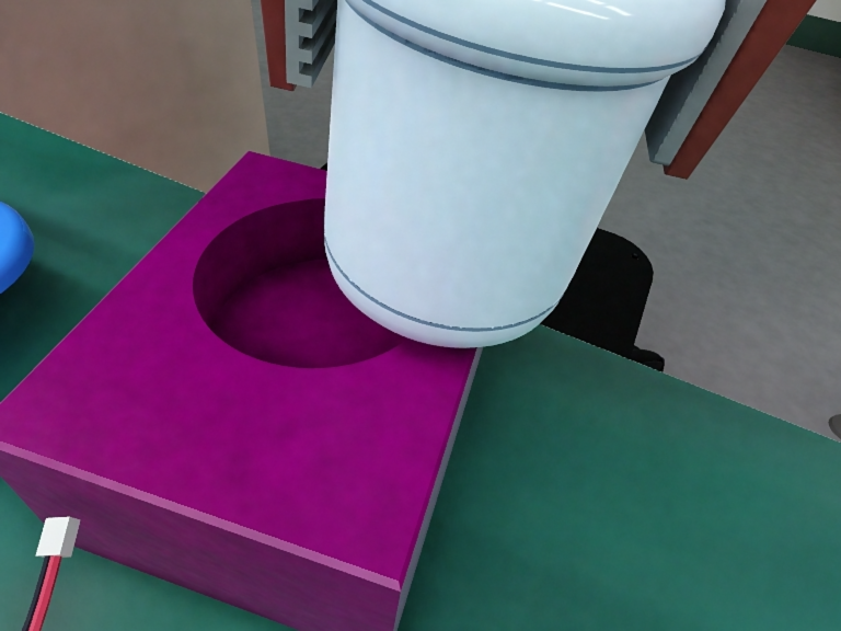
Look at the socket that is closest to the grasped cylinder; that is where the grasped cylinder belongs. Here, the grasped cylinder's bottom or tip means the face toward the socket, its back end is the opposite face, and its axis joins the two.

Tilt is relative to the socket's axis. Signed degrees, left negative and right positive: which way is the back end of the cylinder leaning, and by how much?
+5°
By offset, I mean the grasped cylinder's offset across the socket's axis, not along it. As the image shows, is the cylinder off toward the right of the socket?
Yes
